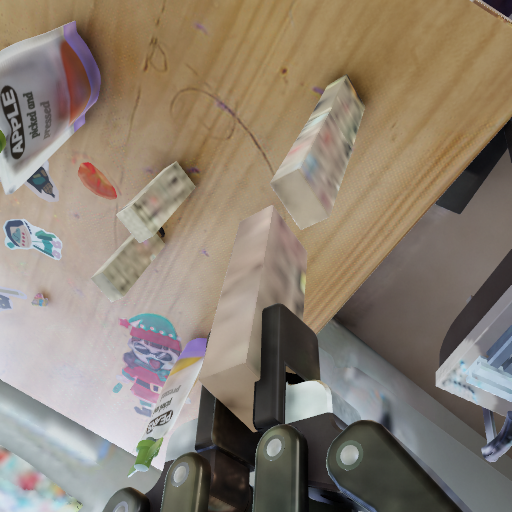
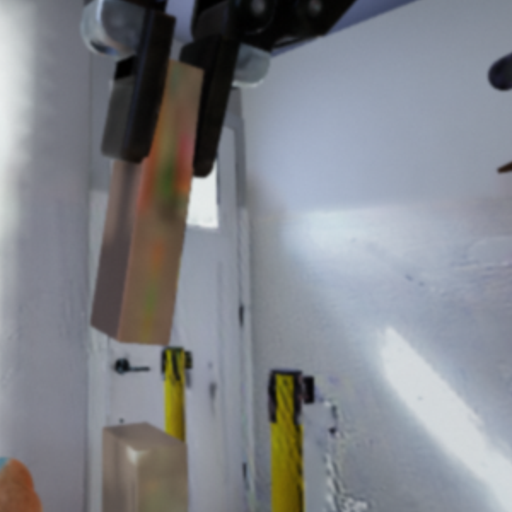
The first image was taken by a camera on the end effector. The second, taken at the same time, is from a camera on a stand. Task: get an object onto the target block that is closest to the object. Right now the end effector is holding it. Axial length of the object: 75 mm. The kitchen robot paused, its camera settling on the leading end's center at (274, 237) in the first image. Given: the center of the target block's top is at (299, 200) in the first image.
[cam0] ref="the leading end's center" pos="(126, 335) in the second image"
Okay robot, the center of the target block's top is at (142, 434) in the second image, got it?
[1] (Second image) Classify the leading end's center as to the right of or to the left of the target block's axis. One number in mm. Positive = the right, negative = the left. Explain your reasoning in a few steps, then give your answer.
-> Leading end at (126, 335), target block at (142, 434)
Gap along the axis ≈ 27.2 mm
Pushed straight on, it lands at (127, 435)
Its miss has a component of 15.1 px to the left
Scale that way ≈ 3.61 px/mm
Offset = 15.1 / 3.61 = 4.2 mm
Answer: -4.2
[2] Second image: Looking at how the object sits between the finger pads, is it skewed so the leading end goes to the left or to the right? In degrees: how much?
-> left, 1°
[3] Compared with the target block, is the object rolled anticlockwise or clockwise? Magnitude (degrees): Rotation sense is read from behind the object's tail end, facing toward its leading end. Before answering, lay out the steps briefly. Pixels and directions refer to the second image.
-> Across its leading end, its midline runs from (101, 333) to (150, 337)
Matched to the target block, that would run from (102, 333) to (150, 337)
So it's rolled about 1° clockwise
Answer: clockwise, 1°
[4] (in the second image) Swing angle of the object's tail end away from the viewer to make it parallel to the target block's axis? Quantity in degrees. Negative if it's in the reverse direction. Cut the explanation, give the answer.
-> 4
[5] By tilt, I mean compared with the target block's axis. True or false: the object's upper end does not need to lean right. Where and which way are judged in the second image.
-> true
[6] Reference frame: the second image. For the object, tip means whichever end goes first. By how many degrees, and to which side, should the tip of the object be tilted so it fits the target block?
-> 9° to the right
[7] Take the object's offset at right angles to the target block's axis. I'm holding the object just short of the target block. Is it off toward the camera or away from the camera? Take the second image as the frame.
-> It's off toward the camera.
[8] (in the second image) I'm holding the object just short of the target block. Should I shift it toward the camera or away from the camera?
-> I should shift it away from the camera.
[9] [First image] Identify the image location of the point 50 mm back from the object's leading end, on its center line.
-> (259, 330)
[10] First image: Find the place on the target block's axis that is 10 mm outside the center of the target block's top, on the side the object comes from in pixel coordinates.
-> (294, 212)
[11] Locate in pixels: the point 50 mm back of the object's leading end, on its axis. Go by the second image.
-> (152, 162)
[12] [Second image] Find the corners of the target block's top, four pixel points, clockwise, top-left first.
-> (100, 426), (147, 420), (188, 443), (135, 451)
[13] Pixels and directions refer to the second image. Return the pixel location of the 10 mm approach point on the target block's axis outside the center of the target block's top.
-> (141, 397)
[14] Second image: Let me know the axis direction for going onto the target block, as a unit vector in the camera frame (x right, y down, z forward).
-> [0.00, 0.99, -0.12]
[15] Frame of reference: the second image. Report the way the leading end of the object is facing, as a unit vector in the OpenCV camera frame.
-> [-0.15, 0.99, -0.05]
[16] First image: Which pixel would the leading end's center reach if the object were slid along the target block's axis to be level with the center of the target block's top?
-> (290, 203)
